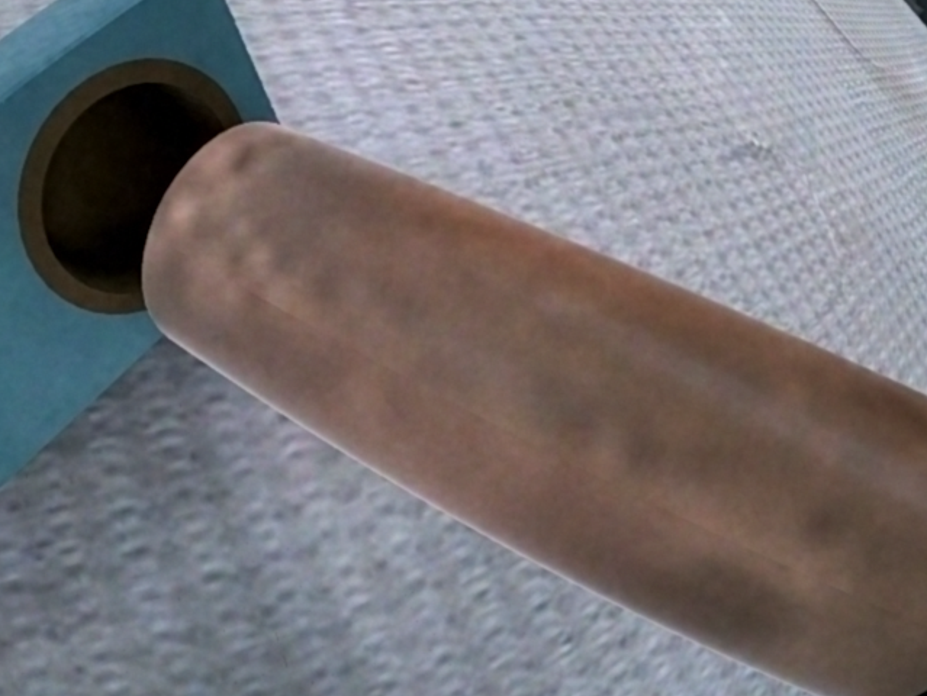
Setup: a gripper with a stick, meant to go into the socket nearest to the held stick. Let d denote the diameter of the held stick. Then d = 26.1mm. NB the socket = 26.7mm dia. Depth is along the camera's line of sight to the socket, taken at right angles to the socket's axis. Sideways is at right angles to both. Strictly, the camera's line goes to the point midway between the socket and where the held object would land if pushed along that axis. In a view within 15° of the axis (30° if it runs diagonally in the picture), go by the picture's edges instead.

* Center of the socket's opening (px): [143, 192]
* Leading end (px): [230, 234]
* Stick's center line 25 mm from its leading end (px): [427, 335]
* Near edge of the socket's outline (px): [58, 141]
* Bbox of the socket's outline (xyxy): [41, 82, 232, 294]
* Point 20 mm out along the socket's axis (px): [242, 249]
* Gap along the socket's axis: 13.6 mm
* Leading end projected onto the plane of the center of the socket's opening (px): [166, 198]
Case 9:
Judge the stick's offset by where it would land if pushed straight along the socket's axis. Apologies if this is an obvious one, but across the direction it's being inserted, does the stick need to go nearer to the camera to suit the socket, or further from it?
nearer
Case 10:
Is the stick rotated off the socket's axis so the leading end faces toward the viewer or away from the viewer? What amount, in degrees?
12° toward
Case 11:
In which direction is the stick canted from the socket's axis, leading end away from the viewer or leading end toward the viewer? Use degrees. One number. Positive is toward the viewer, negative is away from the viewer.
12
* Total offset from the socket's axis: 3.5 mm
